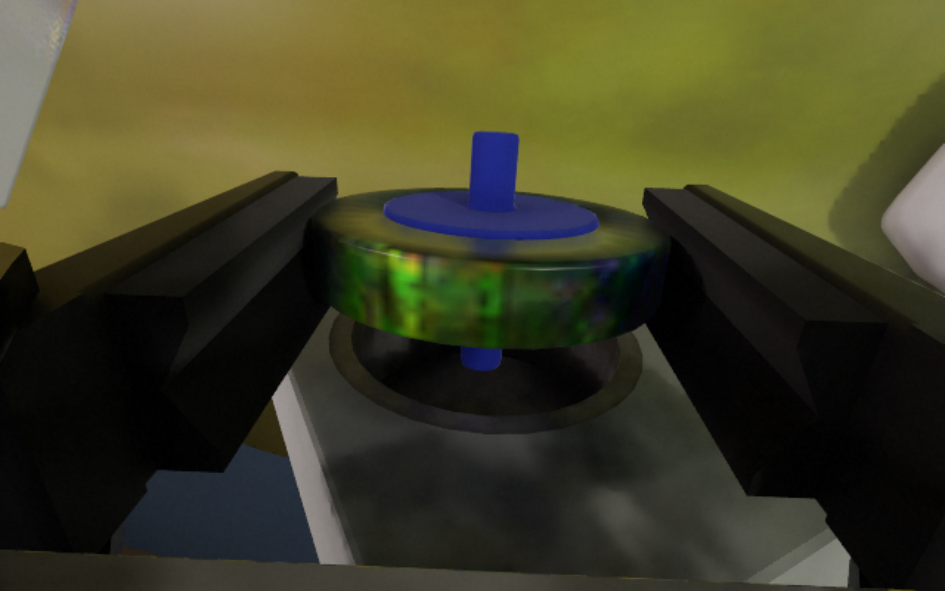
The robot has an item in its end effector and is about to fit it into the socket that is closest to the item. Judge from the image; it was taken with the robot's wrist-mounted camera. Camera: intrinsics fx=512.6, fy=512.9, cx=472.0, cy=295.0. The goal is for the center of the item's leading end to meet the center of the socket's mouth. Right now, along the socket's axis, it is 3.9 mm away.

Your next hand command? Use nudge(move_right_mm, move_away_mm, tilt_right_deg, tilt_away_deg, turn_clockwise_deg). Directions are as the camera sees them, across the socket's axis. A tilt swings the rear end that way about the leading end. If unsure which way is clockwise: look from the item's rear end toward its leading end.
nudge(0.6, 19.6, 1, -6, 0)
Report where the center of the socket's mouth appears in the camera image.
(486, 330)
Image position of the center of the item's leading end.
(480, 362)
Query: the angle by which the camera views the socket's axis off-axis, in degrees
60
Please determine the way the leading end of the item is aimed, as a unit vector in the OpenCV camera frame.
[-0.05, 0.94, 0.34]
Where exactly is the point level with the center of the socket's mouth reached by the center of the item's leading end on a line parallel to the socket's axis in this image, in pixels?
(479, 379)
